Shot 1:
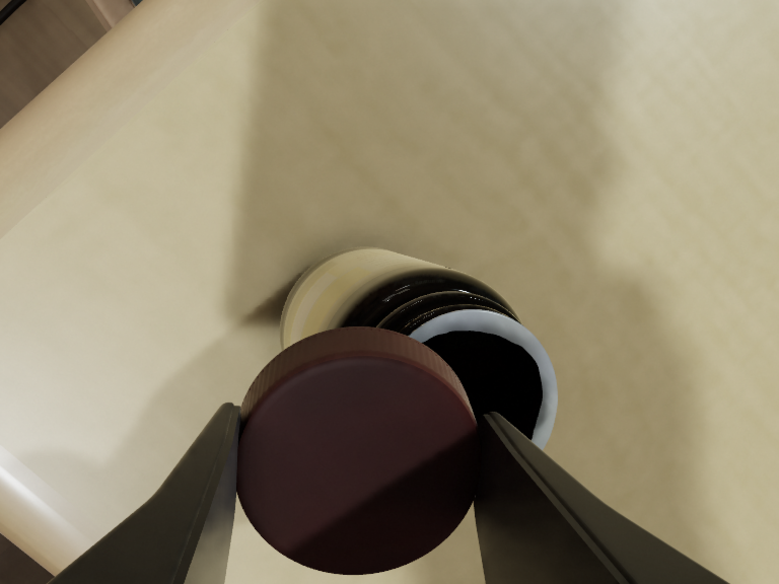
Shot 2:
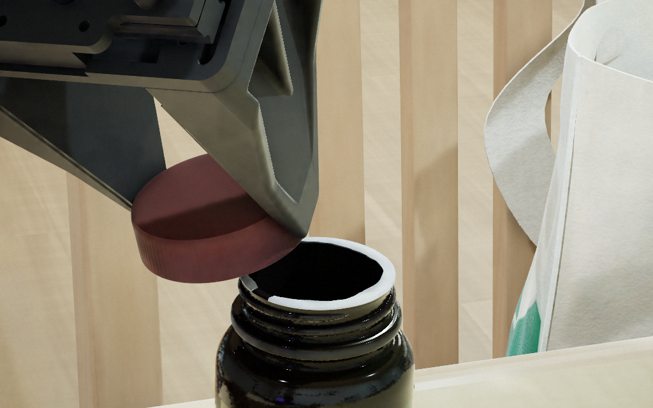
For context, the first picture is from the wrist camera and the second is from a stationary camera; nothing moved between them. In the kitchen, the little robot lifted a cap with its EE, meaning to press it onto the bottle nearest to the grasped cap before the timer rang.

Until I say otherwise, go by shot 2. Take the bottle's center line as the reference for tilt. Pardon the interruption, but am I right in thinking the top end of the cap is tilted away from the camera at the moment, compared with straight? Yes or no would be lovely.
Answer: No
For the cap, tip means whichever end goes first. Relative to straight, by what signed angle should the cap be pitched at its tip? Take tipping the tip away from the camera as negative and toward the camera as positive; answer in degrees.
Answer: +5°
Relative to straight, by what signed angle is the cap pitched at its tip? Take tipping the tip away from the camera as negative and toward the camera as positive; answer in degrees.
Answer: -5°
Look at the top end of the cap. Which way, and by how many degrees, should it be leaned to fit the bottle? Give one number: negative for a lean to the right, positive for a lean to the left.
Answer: -13°
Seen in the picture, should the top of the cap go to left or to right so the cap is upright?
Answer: right
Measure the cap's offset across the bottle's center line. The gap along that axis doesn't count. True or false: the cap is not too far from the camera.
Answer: False
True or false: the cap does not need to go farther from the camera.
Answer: True
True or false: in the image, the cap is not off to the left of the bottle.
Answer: False
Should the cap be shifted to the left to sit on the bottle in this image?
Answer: No
